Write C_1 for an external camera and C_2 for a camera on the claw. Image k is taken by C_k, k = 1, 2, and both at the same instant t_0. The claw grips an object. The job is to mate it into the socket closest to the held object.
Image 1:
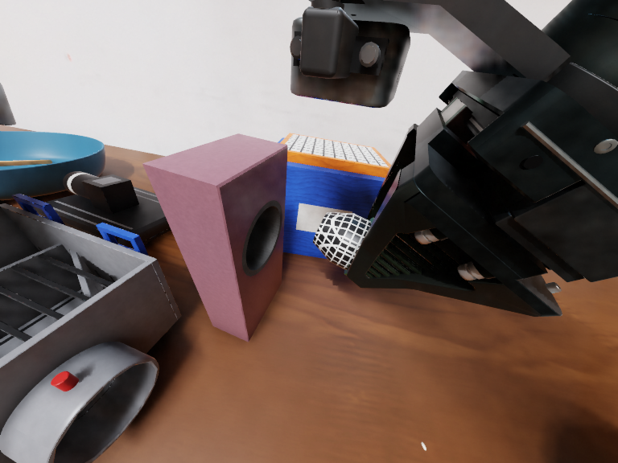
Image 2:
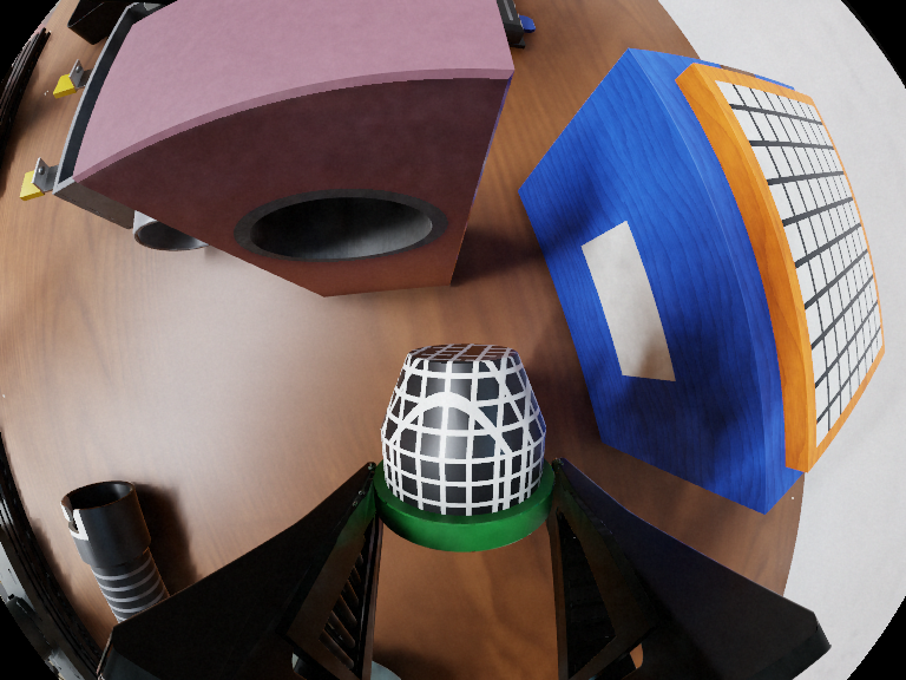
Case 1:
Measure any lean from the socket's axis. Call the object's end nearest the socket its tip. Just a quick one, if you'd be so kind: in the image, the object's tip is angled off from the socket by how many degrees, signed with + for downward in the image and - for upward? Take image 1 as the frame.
-9°
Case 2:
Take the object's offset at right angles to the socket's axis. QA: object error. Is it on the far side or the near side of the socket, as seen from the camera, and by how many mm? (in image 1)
Far side, 18.7 mm
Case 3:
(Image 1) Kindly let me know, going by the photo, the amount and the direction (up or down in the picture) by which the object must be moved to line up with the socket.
Down, 19.1 mm
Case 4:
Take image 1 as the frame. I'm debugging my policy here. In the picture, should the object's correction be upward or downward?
Downward
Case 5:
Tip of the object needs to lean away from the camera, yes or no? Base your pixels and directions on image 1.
Yes
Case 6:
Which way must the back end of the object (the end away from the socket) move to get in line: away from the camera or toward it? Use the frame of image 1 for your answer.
Toward it
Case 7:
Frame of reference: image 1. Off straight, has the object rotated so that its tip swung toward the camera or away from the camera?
Toward the camera
